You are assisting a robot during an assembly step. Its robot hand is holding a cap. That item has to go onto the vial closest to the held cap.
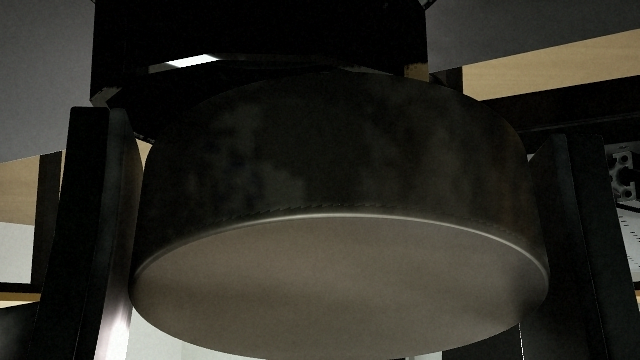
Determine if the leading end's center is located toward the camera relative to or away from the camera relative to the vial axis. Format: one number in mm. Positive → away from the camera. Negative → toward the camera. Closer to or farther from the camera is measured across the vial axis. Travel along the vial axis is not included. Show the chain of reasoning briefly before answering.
Leading end at (335, 189), vial at (262, 118)
Gap along the axis ≈ 10.4 mm
Pushed straight on, it lands at (333, 120)
Its miss has a component of 2.9 px away from the camera
Scale that way ≈ 2.06 px/mm
Offset = 2.9 / 2.06 = 1.4 mm
=> 1.4
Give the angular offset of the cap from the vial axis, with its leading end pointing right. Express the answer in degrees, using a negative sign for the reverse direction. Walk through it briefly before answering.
Leading end at (335, 189)
10 mm back along its center line: (337, 252)
If it were straight, that would be at (336, 257)
The difference has a component of 0.8 px left
At about 7.12 px/mm, that's 0.8 / 7.12 = 0.1 mm
Its rear end leans asin(0.1 / 10) = 1° that way, so its leading end points right
=> 1
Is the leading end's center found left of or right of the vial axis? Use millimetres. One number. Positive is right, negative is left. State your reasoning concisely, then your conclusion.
Leading end at (335, 189), vial at (262, 118)
Gap along the axis ≈ 10.4 mm
Pushed straight on, it lands at (333, 120)
Its miss has a component of 70.9 px right
Scale that way ≈ 6.78 px/mm
Offset = 70.9 / 6.78 = 10.5 mm
=> 10.5
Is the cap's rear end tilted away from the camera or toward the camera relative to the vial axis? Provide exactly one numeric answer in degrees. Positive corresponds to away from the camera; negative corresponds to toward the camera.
-17
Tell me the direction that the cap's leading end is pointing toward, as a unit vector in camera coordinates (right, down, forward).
[-0.01, -0.87, 0.50]
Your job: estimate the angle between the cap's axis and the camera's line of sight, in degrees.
61°
